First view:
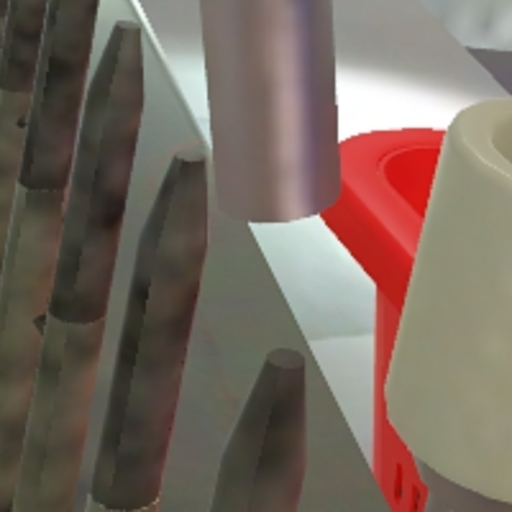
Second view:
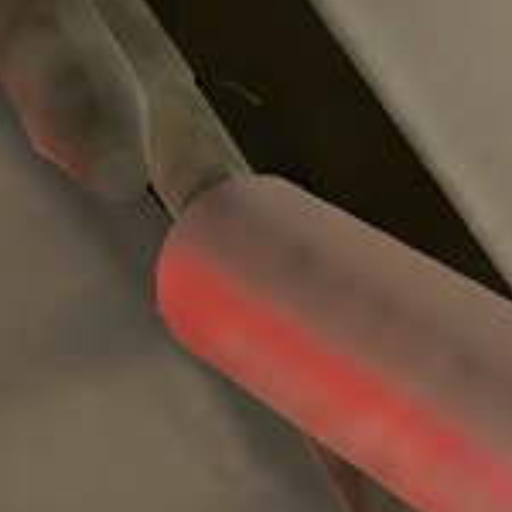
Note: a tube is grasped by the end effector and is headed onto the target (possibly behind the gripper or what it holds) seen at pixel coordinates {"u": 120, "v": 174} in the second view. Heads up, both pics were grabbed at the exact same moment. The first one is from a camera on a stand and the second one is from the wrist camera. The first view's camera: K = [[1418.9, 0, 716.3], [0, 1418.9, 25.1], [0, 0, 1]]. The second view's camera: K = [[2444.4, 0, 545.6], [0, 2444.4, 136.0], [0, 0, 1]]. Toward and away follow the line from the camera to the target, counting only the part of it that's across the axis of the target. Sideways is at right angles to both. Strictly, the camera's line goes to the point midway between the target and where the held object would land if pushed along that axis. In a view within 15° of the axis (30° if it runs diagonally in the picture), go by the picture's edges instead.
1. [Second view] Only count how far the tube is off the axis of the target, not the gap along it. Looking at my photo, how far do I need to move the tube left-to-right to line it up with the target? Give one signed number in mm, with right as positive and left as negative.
-3.9 mm

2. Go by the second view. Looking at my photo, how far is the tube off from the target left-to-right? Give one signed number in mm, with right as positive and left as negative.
+3.9 mm

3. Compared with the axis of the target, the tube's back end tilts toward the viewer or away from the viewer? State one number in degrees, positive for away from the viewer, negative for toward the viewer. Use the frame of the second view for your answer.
0

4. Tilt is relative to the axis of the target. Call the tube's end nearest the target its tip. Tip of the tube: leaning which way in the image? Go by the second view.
Left

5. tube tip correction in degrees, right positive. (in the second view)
14
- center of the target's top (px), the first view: (286, 358)
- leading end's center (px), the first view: (279, 195)
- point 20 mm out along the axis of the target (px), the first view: (324, 183)
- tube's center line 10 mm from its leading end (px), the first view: (273, 103)
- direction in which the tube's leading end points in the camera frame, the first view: [-0.04, 0.94, 0.34]
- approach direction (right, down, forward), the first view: [-0.26, 0.94, 0.24]
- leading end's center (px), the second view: (244, 268)
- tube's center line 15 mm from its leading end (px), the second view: (364, 342)
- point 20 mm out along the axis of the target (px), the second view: (190, 302)
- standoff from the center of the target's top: 0.0179 m
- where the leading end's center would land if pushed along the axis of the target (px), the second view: (177, 158)
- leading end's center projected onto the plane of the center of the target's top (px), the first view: (246, 351)
